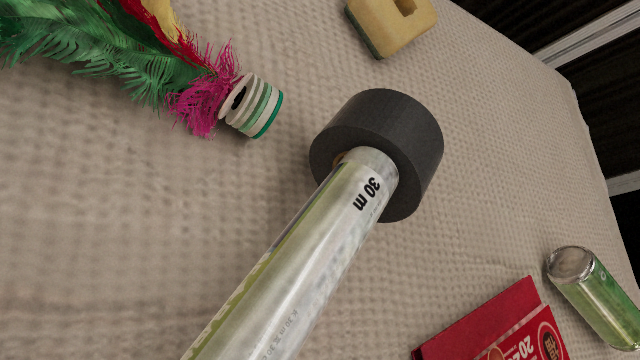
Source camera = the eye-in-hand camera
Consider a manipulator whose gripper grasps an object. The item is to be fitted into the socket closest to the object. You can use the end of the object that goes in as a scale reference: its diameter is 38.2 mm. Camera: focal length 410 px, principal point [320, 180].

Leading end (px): [371, 169]
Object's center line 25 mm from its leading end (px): [354, 194]
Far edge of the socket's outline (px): [351, 194]
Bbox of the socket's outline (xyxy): [335, 153, 390, 201]
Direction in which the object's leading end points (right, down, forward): [0.49, -0.60, 0.64]
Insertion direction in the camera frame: [0.47, -0.61, 0.63]
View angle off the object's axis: 45°
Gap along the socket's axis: 1.6 mm
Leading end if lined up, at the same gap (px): [360, 179]
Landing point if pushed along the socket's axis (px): [372, 168]

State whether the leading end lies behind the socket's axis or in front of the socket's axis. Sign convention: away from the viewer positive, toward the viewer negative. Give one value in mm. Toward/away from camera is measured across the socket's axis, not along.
-13.0

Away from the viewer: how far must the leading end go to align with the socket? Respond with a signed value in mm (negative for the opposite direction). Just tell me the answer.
13.0

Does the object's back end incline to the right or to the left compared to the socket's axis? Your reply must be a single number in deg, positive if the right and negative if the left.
-1
